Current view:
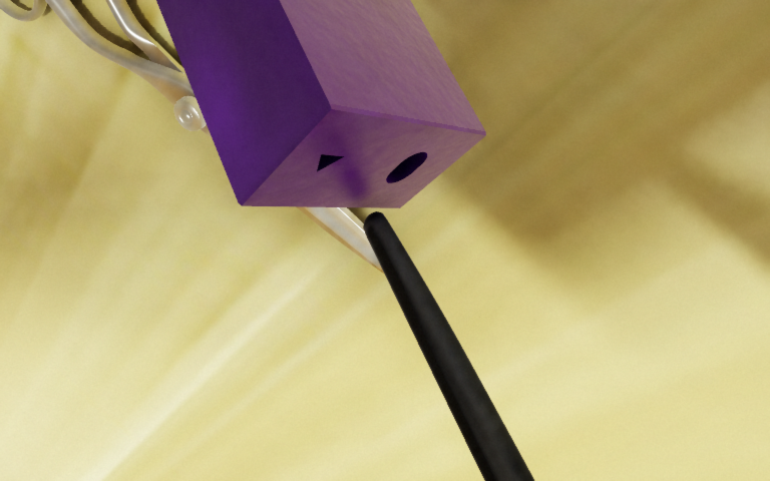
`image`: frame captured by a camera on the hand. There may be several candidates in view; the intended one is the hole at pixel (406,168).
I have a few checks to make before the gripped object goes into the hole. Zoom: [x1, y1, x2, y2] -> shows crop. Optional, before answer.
[200, 80, 560, 440]
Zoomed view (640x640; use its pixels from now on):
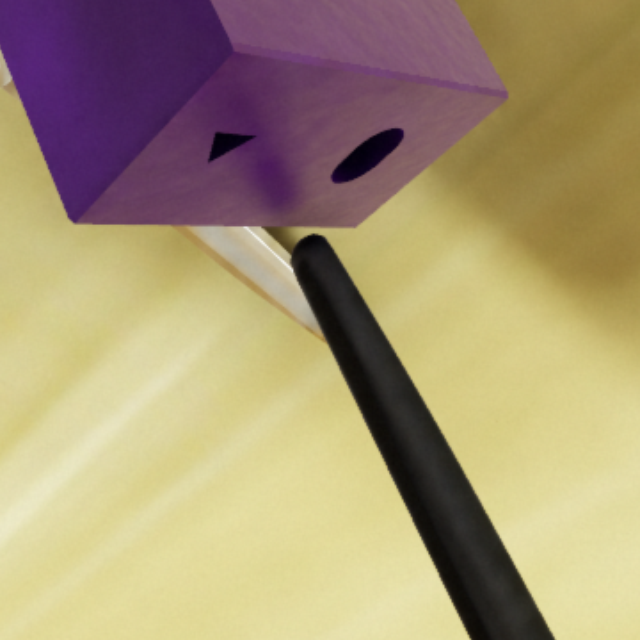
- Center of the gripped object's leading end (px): (302, 240)
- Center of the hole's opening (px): (367, 156)
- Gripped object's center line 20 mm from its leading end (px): (410, 446)
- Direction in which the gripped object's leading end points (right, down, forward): [-0.44, -0.82, 0.37]
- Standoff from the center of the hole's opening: 1.7 mm
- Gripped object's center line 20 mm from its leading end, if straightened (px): (403, 452)
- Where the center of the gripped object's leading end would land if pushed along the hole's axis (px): (294, 223)
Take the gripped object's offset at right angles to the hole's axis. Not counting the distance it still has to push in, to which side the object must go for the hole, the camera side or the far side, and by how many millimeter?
To the camera side, 5.8 mm.
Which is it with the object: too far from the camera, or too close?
Too far from the camera, 5.8 mm.
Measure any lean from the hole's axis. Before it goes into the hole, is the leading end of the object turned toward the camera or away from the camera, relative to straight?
away
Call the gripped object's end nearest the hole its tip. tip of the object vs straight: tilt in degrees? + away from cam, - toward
+3°
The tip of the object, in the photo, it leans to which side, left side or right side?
left
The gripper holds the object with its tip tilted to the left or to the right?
The tip is tilted to the left.
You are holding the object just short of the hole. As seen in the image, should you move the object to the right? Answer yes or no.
Yes
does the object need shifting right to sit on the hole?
yes
